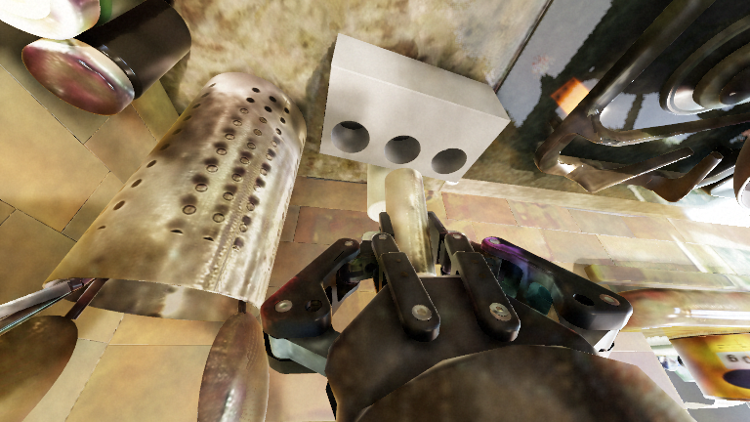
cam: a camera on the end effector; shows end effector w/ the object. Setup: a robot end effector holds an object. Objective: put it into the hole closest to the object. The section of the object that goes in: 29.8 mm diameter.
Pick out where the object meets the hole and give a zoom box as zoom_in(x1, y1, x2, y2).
zoom_in(310, 100, 510, 300)
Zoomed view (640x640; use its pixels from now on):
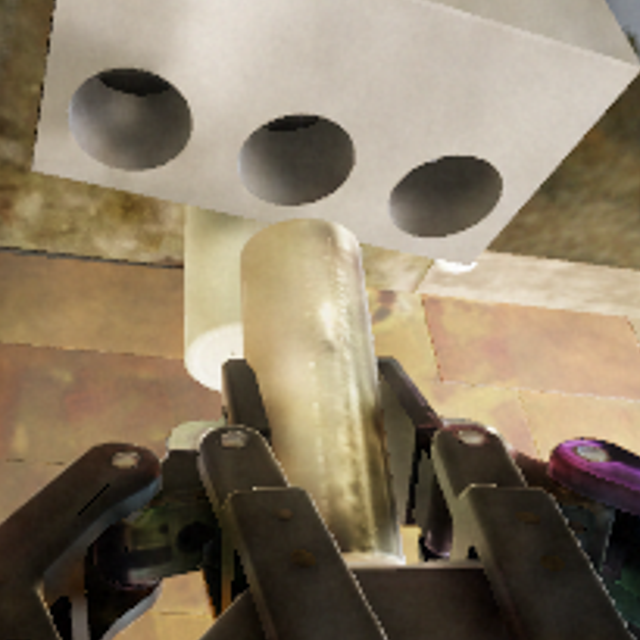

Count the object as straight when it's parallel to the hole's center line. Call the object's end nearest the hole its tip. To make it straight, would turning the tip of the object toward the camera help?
No

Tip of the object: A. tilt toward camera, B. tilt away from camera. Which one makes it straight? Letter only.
B

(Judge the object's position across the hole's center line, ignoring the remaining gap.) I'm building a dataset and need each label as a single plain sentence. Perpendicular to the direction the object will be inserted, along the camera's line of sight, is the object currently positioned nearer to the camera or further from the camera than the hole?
It is positioned further from the camera.

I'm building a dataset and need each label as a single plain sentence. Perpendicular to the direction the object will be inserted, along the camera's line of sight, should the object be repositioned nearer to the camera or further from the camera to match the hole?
It should be repositioned nearer to the camera.
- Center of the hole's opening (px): x=295, y=163
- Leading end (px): x=298, y=256
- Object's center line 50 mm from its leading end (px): x=316, y=440
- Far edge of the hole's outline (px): x=300, y=205
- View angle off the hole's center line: 41 degrees
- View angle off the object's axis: 52 degrees
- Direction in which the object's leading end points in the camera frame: [-0.01, -0.86, 0.51]
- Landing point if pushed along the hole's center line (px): x=290, y=170
